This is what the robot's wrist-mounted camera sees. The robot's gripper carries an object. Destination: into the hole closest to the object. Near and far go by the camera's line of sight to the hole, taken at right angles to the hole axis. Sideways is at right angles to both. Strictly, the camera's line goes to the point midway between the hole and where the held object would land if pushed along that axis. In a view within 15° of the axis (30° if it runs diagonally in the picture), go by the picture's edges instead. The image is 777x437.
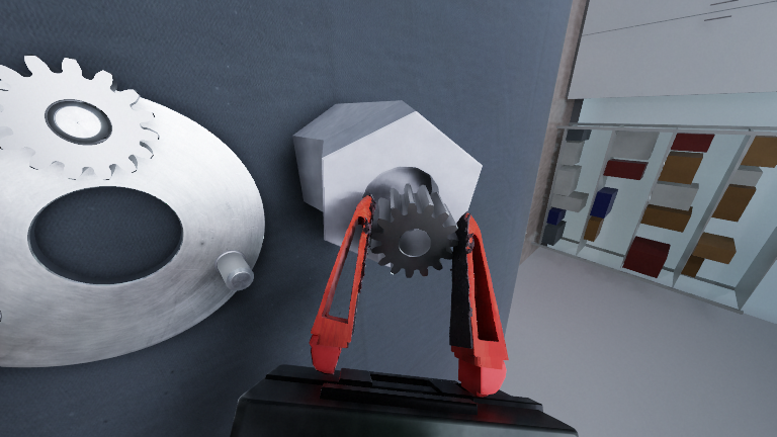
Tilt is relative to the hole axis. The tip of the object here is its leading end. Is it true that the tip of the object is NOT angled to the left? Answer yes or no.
yes
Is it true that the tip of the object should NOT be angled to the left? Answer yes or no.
no
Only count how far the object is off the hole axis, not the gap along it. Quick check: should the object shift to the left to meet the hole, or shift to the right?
It should shift to the left.
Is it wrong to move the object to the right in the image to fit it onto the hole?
Yes
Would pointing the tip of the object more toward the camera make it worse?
No
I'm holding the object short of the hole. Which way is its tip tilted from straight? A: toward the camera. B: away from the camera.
B
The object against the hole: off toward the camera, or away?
away
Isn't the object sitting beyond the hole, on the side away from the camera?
Yes
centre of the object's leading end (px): (410, 219)
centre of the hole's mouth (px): (401, 204)
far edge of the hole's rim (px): (413, 232)
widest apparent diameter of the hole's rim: 80 px
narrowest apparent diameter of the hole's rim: 67 px
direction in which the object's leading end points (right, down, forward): [-0.01, -0.45, 0.89]
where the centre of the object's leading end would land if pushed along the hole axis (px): (408, 214)
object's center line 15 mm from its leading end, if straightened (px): (417, 235)
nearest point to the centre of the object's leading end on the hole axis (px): (403, 208)
